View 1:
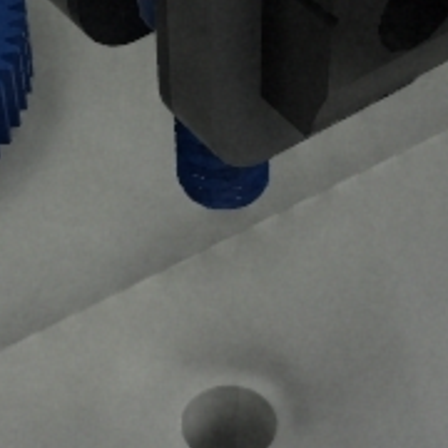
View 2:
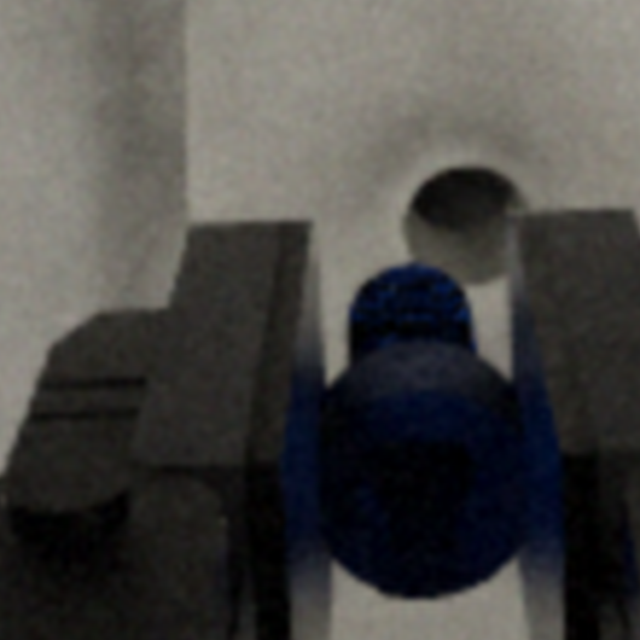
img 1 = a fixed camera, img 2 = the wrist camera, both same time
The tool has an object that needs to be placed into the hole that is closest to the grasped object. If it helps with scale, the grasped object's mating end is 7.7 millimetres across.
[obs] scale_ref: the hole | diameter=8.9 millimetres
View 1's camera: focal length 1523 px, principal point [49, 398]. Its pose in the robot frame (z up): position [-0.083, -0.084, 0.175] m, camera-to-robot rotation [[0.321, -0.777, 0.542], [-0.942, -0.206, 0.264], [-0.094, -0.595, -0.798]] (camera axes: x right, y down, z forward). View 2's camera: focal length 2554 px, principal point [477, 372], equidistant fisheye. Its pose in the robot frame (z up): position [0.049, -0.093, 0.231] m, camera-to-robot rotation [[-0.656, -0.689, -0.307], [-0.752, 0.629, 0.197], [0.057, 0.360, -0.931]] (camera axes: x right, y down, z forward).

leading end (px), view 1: [222, 176]
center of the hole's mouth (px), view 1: [228, 422]
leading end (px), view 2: [409, 321]
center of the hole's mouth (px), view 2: [467, 227]
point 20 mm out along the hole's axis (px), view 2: [483, 321]
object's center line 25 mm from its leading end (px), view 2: [423, 487]
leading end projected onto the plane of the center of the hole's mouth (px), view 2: [397, 191]
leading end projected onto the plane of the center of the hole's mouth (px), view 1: [223, 375]

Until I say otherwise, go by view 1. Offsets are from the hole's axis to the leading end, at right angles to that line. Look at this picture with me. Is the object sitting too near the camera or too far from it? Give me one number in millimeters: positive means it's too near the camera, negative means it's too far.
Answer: -5.8 mm

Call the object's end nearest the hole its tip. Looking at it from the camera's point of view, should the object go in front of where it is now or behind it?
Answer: front

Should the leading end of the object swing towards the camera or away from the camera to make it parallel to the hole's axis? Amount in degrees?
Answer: 0 degrees

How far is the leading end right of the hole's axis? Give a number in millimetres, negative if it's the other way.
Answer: -0.5

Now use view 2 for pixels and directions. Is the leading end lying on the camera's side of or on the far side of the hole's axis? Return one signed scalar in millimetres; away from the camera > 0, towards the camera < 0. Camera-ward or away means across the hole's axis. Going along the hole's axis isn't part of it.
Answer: -3.4

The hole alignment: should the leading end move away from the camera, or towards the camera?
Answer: away
